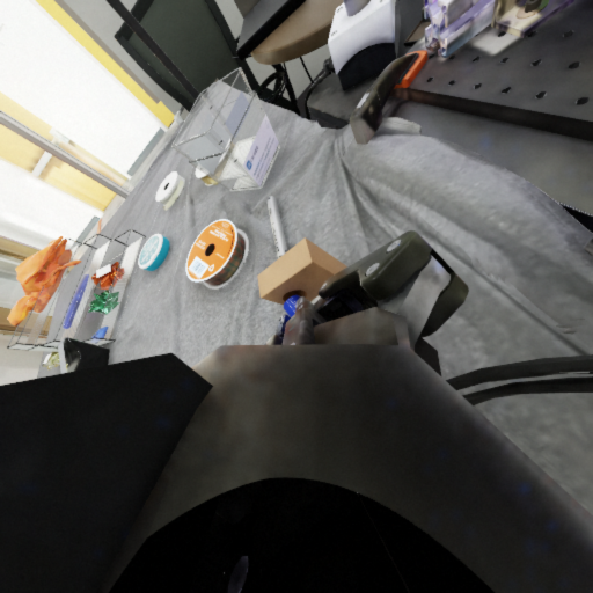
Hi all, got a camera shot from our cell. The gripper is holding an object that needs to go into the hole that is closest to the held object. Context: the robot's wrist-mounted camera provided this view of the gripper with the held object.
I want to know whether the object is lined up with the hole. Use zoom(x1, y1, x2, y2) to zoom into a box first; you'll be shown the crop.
zoom(230, 230, 350, 350)
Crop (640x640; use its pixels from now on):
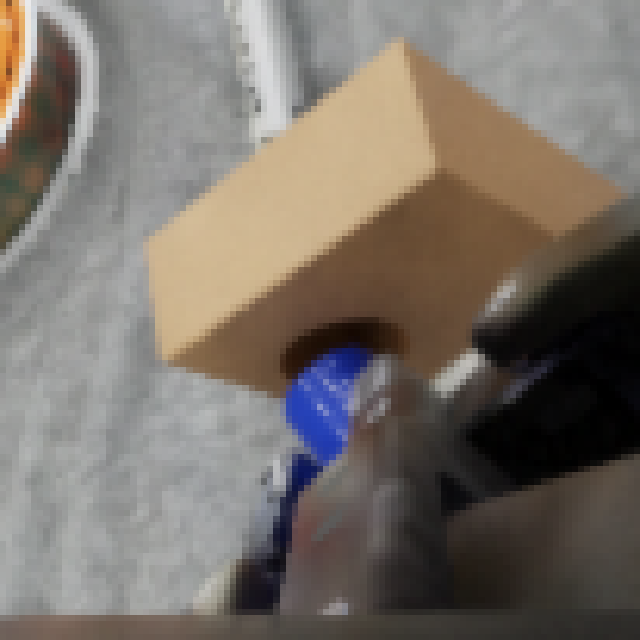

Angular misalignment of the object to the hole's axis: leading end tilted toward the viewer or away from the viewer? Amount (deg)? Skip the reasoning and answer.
5° away

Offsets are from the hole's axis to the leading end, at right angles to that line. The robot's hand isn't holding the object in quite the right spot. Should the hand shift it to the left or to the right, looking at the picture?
It should shift it to the right.

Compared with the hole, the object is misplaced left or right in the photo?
Left

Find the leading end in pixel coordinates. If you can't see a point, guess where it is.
[328, 386]

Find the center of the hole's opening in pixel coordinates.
[345, 354]

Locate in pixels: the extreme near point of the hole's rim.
[338, 321]

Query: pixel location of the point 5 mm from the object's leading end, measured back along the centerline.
[346, 408]

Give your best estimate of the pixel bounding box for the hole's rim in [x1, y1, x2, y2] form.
[279, 318, 409, 387]

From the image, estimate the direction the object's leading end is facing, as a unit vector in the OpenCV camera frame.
[-0.56, -0.66, 0.50]

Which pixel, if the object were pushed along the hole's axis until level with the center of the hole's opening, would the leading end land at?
[321, 356]
